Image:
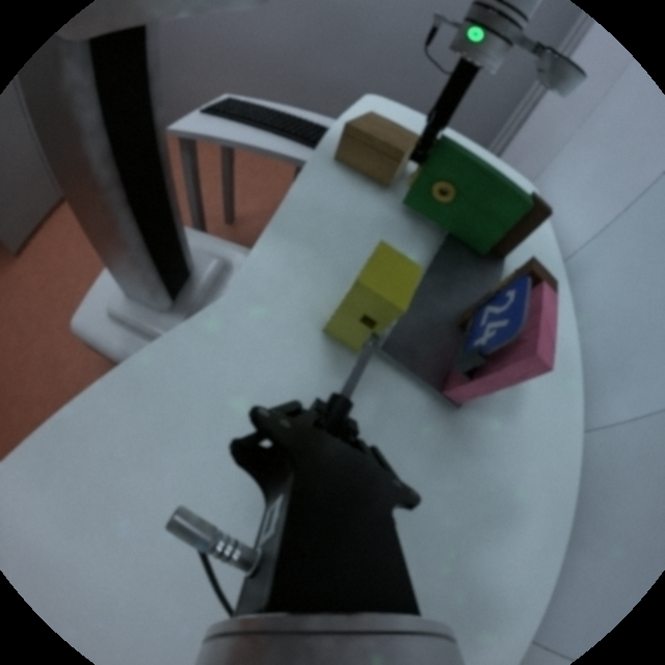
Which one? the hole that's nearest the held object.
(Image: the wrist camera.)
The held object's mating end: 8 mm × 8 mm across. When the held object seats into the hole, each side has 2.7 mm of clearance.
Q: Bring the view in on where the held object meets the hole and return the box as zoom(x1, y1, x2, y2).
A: zoom(340, 290, 450, 400)
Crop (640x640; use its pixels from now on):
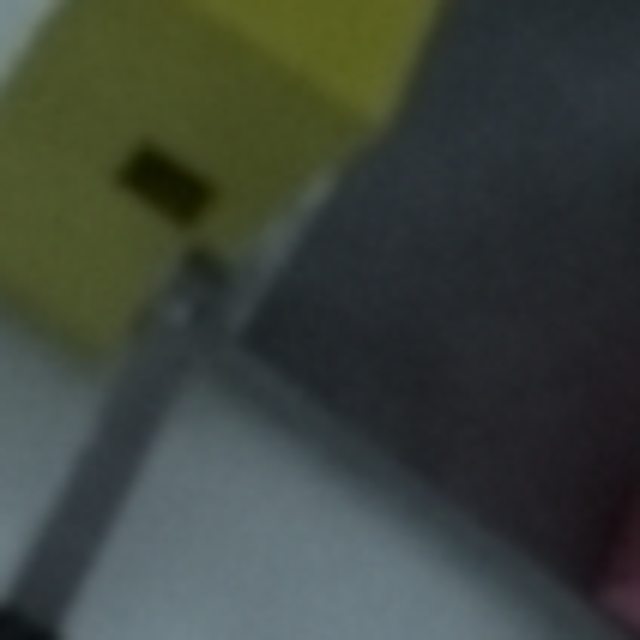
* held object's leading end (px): (205, 257)
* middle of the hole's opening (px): (168, 187)
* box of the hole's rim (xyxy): [108, 139, 230, 233]
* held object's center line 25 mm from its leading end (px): (129, 410)
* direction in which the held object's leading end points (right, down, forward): [0.45, -0.75, 0.48]

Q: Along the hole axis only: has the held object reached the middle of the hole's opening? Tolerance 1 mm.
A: no
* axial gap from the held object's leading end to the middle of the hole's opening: 7.3 mm
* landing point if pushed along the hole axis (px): (226, 215)
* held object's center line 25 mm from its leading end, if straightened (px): (126, 412)

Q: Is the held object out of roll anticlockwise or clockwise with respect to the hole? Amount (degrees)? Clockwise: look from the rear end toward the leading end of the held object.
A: Can't tell exactly from this view: somewhere between 19 degrees clockwise and 25 degrees anticlockwise. A closer look or another angle would help.

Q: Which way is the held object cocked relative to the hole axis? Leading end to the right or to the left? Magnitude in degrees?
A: 0 degrees

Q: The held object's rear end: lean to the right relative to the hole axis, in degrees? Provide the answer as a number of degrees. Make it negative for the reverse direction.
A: 0

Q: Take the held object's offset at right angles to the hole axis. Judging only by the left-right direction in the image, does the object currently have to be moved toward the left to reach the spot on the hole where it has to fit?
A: Yes

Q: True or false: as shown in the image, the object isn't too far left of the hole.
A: True
